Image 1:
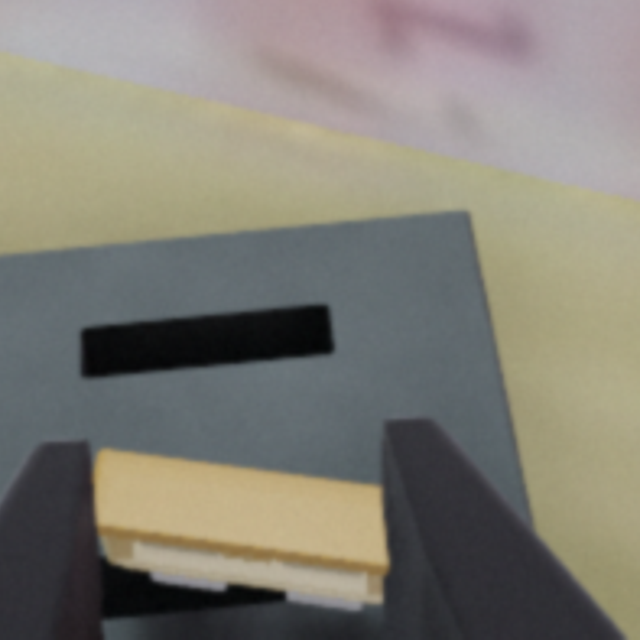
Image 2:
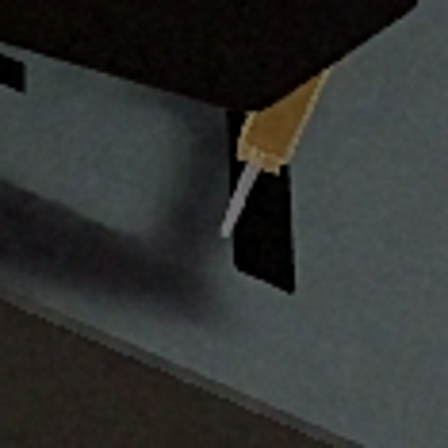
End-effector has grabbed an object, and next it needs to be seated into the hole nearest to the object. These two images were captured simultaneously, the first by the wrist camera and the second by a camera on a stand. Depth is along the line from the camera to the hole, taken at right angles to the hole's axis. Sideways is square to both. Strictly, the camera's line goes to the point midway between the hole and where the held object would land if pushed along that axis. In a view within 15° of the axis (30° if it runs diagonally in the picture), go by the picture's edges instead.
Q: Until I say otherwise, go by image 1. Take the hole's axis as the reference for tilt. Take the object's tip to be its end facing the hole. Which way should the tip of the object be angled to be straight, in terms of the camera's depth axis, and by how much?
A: Toward the camera, 11°
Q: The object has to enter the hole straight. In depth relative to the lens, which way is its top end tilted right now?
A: Toward the lens
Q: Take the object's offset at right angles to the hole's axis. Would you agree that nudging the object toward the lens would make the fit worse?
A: Yes
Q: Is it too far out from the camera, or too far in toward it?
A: Too far in toward the camera, 2 mm.
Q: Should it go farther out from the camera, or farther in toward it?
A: Farther out from the camera, 2 mm.
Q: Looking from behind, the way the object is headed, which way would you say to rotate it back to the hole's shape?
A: Counterclockwise.
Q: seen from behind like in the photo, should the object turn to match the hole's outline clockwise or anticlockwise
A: anticlockwise
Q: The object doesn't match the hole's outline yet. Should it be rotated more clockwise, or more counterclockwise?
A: It should be rotated more counterclockwise.
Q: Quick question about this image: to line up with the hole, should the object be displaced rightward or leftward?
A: It should be displaced leftward.
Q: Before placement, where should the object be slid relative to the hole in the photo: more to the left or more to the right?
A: It should be slid more to the left.
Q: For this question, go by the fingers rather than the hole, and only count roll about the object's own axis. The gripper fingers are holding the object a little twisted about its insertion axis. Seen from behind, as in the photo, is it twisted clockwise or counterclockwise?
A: Clockwise
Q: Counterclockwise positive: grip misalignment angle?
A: -12°
